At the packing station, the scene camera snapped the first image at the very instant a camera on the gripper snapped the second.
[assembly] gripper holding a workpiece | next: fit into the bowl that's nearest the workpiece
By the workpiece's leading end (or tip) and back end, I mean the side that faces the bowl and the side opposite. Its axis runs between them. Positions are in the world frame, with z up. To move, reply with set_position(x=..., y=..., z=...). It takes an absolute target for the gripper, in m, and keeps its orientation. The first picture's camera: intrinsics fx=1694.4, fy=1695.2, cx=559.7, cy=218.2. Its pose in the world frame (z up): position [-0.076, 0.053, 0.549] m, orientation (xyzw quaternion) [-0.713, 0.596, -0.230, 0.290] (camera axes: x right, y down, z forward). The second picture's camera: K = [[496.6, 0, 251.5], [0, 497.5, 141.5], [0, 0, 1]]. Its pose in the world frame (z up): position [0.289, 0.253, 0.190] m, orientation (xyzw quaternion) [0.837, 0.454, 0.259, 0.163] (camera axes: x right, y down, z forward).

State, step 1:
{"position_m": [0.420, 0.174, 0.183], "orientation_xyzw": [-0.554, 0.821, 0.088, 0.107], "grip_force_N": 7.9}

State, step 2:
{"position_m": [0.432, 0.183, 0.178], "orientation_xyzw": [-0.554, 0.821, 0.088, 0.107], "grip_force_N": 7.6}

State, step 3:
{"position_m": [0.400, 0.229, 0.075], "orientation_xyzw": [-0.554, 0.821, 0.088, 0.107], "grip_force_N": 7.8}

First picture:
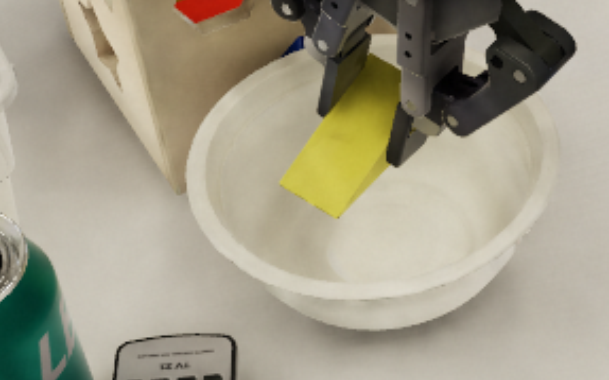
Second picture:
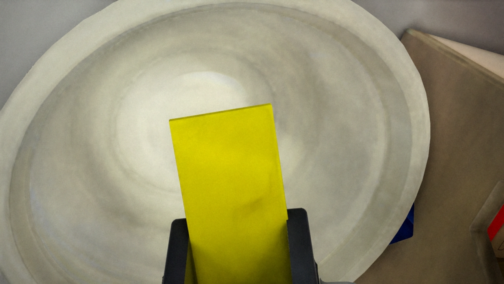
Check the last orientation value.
[-0.554, 0.821, 0.088, 0.107]

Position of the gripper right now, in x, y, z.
[0.400, 0.229, 0.075]

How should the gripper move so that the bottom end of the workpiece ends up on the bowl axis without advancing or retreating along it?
set_position(x=0.412, y=0.225, z=0.075)
